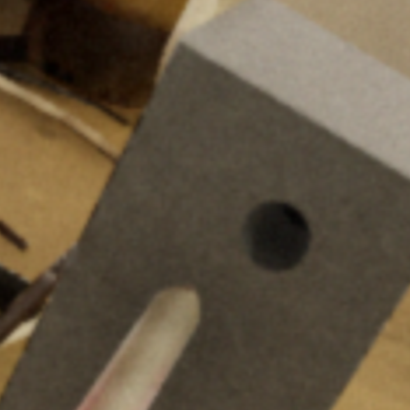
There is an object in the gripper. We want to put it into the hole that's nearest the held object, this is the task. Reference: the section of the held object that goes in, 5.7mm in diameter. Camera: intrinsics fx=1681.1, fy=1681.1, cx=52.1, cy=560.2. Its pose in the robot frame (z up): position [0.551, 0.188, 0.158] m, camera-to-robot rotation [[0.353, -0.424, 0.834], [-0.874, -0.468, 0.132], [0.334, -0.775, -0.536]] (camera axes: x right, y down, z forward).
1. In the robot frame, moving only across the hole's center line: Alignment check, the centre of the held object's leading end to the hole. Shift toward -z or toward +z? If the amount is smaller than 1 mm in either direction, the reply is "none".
+z

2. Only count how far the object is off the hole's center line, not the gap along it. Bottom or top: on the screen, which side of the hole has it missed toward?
bottom

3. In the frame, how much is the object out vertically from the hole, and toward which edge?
5.2 mm, toward the bottom edge

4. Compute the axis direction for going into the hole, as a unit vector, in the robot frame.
[1.00, 0.00, 0.00]

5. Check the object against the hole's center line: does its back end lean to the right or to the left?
Right

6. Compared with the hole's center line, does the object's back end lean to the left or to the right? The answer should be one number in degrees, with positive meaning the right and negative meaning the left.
6

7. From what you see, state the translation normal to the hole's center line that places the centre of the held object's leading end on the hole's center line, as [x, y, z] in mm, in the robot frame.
[0.0, -5.7, 7.8]

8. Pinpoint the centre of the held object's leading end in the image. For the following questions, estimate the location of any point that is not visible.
(188, 291)

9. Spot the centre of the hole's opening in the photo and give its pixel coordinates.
(275, 237)

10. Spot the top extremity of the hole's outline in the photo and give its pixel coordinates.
(277, 201)

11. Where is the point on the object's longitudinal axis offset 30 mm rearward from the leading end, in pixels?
(132, 379)

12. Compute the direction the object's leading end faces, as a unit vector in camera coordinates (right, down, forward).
[0.26, -0.44, 0.86]

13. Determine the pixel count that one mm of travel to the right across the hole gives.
8.3

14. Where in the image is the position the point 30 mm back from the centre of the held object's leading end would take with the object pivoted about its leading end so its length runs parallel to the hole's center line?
(104, 377)

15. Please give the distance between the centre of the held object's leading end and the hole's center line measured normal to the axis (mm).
9.6 mm
